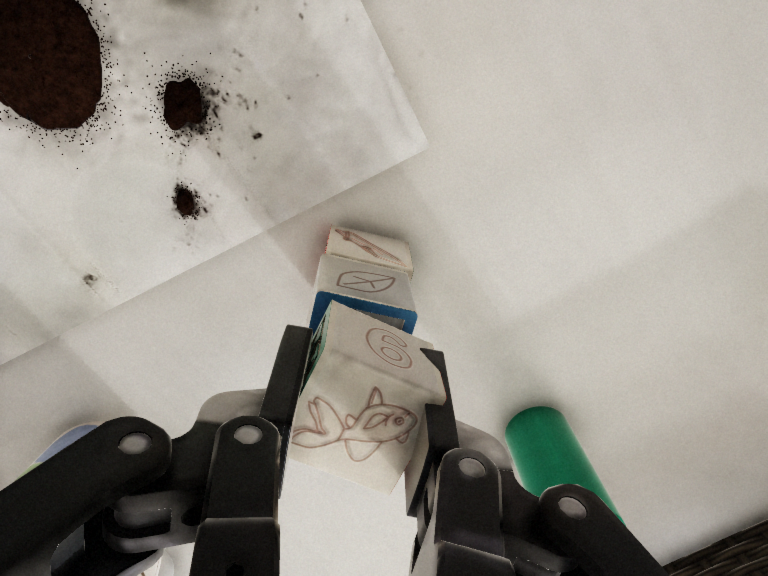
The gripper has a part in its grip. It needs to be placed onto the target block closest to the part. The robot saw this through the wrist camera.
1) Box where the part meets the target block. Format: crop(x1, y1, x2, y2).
crop(280, 270, 530, 520)
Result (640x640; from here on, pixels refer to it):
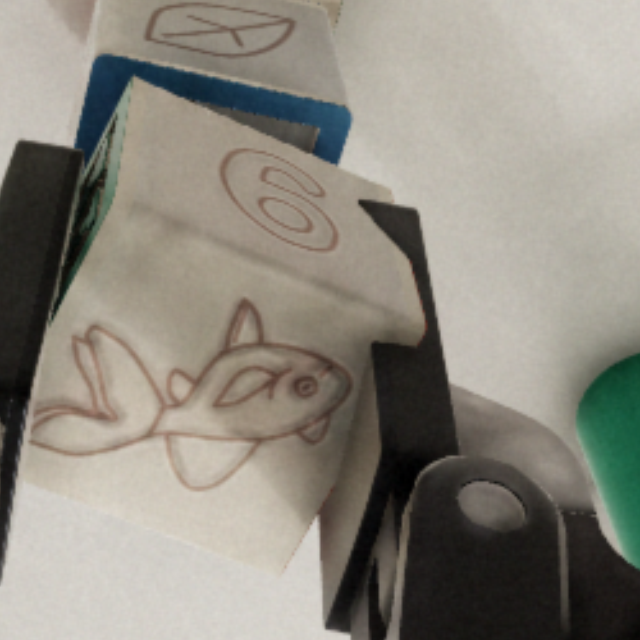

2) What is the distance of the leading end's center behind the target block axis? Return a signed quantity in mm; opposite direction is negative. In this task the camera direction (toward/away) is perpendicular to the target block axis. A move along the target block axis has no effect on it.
0.3

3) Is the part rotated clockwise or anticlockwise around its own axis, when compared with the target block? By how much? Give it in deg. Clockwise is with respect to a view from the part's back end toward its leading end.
11.5° clockwise

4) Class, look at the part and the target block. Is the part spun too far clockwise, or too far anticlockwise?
clockwise

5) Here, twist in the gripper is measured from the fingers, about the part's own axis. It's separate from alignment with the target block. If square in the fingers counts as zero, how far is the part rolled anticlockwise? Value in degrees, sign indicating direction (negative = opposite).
-15.0

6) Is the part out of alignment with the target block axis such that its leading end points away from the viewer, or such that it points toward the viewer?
Away

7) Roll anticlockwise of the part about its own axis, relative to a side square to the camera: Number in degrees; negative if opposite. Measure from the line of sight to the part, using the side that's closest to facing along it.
-24.8

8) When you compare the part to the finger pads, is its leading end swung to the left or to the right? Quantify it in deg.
0.3° left
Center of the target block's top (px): [196, 194]
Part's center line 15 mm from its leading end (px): [202, 316]
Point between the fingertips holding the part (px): [201, 251]
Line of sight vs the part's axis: 27.4°
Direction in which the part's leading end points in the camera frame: [-0.04, -0.33, 0.94]
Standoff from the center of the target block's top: 10.2 mm
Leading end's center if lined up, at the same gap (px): [196, 242]
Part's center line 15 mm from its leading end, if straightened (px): [202, 328]
